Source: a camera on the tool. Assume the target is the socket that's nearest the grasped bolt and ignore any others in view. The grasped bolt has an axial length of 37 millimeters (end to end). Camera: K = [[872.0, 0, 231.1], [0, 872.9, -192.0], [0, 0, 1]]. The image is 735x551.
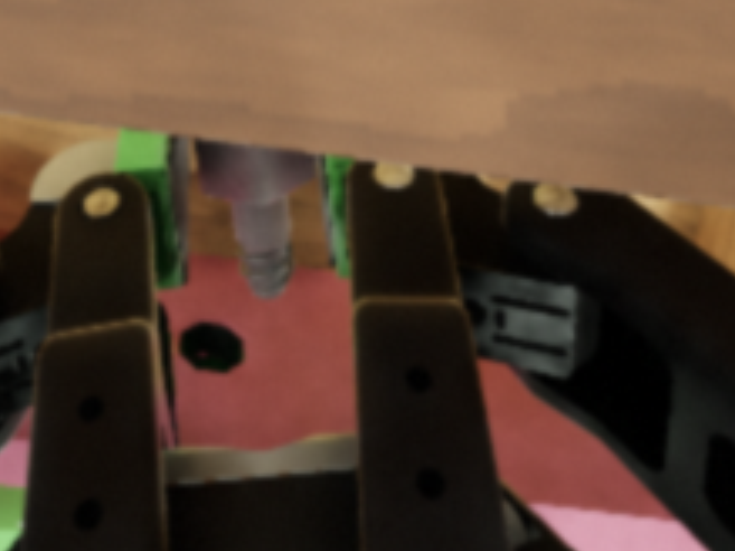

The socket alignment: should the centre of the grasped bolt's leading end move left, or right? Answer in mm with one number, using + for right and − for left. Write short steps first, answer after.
Leading end at (269, 290), socket at (212, 342)
Gap along the axis ≈ 9.0 mm
Pushed straight in, it lands at (262, 335)
Its miss has a component of 48.5 px right
Scale that way ≈ 5.7 px/mm
Offset = 48.5 / 5.7 = 8.5 mm
So: -8.5

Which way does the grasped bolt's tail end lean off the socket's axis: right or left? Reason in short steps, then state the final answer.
Leading end at (269, 290)
20 mm back along its center line: (257, 186)
If it were straight, that would be at (285, 185)
The difference has a component of 27.6 px left
At about 5.79 px/mm, that's 27.6 / 5.79 = 4.8 mm
Its tail end leans asin(4.8 / 20) = 14° that way, so its leading end points right
So: left

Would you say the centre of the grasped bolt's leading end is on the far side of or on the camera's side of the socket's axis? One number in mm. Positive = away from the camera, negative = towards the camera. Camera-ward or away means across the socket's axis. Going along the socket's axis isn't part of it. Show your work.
Leading end at (269, 290), socket at (212, 342)
Gap along the axis ≈ 9.0 mm
Pushed straight in, it lands at (262, 335)
Its miss has a component of 17.5 px away from the camera
Scale that way ≈ 4.13 px/mm
Offset = 17.5 / 4.13 = 4.2 mm
So: +4.2
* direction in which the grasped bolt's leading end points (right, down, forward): [0.11, 0.98, 0.16]
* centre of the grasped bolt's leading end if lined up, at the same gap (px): (219, 296)
